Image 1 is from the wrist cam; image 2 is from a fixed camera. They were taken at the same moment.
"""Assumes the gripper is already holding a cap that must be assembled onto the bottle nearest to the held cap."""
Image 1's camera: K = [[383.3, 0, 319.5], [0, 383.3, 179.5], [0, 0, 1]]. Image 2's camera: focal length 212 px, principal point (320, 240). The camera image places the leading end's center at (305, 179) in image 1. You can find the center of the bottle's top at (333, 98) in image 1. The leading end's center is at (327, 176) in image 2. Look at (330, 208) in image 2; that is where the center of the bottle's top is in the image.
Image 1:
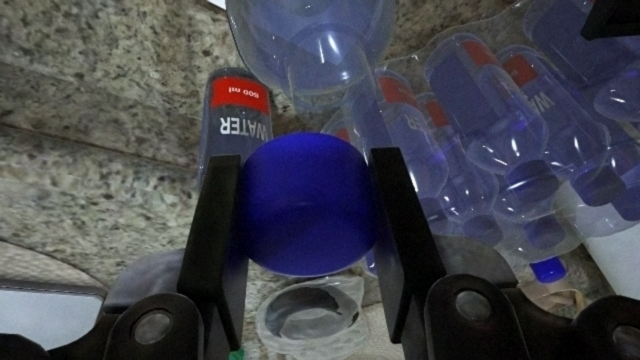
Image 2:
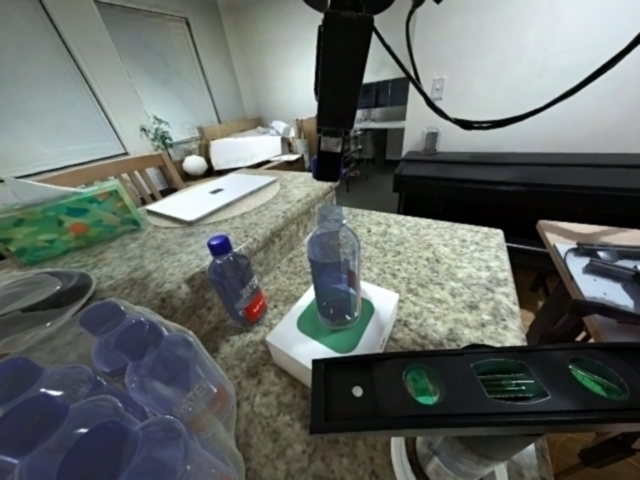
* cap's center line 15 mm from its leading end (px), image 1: (308, 230)
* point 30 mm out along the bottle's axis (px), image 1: (353, 173)
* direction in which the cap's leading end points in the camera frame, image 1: [-0.07, -0.74, 0.67]
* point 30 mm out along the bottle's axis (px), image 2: (327, 180)
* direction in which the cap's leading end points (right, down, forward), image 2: [0.07, 0.87, 0.49]
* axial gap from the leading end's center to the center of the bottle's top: 30.5 mm
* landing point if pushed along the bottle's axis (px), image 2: (329, 204)
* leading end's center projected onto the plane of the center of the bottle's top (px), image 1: (293, 101)
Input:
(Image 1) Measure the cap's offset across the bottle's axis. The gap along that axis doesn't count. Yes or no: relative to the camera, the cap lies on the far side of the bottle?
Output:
No
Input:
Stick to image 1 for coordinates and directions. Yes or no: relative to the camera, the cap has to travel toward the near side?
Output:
No
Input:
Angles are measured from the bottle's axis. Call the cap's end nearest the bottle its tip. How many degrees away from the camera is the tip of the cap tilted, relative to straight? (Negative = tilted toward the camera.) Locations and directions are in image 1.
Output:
3°
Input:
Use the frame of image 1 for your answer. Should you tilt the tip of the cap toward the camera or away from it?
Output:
toward
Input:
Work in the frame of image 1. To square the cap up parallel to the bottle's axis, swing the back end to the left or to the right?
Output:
right
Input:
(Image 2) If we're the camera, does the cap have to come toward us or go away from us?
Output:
toward us
